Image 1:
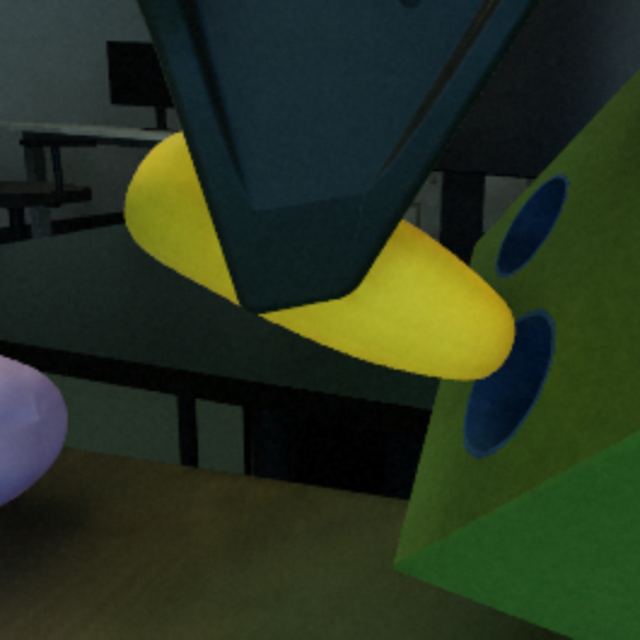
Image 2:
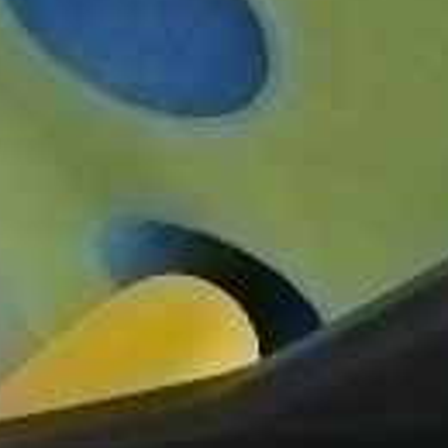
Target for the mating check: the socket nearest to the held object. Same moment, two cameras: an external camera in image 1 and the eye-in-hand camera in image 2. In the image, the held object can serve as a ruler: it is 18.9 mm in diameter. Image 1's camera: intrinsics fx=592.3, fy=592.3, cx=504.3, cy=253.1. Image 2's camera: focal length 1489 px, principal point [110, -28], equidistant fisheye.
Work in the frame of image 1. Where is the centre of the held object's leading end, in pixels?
[507, 351]
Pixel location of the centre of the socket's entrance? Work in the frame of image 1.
[506, 380]
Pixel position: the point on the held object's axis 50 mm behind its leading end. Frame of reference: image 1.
[145, 174]
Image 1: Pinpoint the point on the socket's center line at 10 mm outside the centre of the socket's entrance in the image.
[444, 346]
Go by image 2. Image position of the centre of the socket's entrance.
[213, 300]
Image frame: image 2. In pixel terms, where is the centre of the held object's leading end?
[217, 299]
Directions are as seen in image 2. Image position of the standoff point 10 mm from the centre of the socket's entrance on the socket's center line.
[158, 401]
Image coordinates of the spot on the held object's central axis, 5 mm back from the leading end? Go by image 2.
[182, 347]
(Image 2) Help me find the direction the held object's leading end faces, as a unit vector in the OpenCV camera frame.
[0.56, -0.63, 0.54]
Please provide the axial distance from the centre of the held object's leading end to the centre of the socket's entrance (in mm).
2 mm
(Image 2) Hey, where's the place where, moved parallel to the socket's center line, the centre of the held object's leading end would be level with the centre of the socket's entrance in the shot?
[225, 284]
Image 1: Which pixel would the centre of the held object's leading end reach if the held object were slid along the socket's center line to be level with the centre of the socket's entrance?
[516, 356]
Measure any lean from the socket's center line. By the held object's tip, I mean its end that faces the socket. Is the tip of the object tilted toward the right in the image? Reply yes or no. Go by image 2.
yes
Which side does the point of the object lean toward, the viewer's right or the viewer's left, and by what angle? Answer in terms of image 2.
The viewer's right, 7.0°
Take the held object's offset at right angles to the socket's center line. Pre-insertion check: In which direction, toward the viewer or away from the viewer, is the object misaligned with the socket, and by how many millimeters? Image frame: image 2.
Toward the viewer, 4 mm
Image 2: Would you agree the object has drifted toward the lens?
Yes
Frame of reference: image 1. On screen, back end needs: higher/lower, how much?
Higher, 2.5°
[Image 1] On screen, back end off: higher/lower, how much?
Lower, 2.5°
